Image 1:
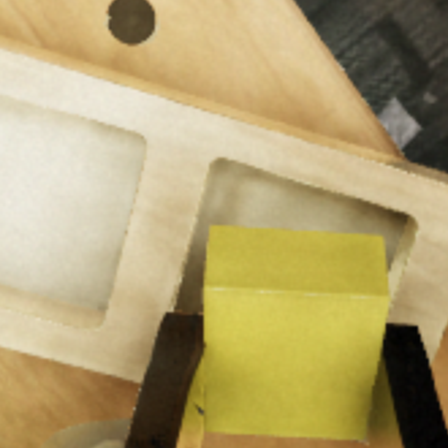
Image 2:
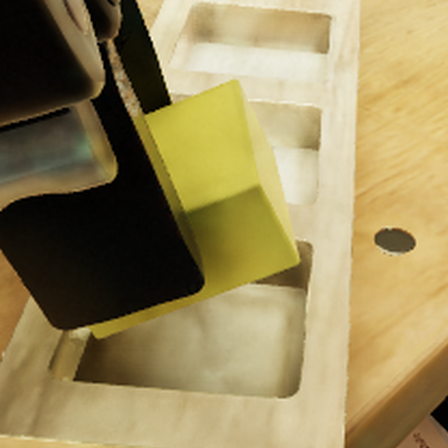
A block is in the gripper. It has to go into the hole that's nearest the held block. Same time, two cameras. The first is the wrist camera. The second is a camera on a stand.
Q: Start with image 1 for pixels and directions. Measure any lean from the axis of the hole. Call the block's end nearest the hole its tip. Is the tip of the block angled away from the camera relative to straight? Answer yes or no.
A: no
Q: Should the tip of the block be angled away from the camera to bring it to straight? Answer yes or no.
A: yes
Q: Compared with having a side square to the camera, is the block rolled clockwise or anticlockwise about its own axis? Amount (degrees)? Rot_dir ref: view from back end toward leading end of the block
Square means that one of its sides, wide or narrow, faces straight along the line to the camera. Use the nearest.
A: 3 deg clockwise
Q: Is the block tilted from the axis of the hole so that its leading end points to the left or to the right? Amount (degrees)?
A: 1 deg right
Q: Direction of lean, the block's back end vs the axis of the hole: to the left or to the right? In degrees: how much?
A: 1 deg left
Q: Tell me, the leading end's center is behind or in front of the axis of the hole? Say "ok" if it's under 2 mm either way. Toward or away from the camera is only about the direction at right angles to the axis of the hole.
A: ok
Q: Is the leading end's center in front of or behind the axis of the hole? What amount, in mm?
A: 0.2 mm in front
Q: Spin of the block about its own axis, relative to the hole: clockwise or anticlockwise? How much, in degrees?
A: 13 deg anticlockwise
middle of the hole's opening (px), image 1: (287, 284)
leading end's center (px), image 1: (291, 304)
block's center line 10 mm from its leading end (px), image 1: (290, 344)
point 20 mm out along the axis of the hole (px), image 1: (288, 318)
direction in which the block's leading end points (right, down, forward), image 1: [-0.01, -0.66, 0.75]
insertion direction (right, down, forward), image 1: [-0.02, -0.32, 0.95]
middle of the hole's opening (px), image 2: (193, 303)
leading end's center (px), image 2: (192, 243)
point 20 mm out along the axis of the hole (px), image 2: (188, 205)
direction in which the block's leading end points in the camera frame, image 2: [0.31, 0.63, 0.71]
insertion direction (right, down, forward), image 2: [-0.07, 0.72, 0.69]
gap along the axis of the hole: 13.2 mm
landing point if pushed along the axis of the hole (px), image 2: (194, 305)
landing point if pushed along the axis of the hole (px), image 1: (290, 283)
